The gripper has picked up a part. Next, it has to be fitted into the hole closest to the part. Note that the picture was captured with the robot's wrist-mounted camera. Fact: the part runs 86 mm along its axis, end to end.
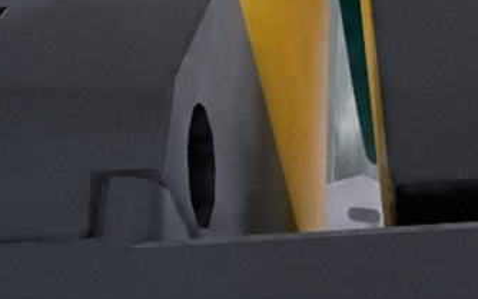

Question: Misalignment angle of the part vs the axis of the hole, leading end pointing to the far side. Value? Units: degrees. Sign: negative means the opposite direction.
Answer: 21
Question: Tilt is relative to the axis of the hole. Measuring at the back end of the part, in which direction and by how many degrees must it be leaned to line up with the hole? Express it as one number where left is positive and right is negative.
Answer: -11°
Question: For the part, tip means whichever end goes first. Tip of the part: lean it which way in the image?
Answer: Left
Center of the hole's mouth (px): (364, 215)
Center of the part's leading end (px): (374, 161)
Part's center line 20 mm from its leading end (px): (367, 102)
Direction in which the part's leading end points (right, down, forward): [0.07, 0.69, 0.72]
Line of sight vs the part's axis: 33°
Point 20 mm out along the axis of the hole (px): (380, 140)
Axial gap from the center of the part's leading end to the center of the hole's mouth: 14.6 mm
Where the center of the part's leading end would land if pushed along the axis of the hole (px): (363, 215)
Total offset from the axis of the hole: 0.2 mm
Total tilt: 24°
